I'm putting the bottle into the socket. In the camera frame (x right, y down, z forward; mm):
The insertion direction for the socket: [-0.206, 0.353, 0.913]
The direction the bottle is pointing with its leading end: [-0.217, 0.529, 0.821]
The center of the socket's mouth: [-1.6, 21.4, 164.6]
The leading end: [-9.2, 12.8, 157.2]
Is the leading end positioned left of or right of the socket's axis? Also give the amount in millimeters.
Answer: Left, 9.5 mm
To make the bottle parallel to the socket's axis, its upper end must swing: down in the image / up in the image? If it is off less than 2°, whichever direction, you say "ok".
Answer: Down
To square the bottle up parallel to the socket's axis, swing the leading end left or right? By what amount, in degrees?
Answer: Right, 1°
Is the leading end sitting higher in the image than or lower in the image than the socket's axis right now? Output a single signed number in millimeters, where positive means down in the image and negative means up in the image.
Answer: -5.3
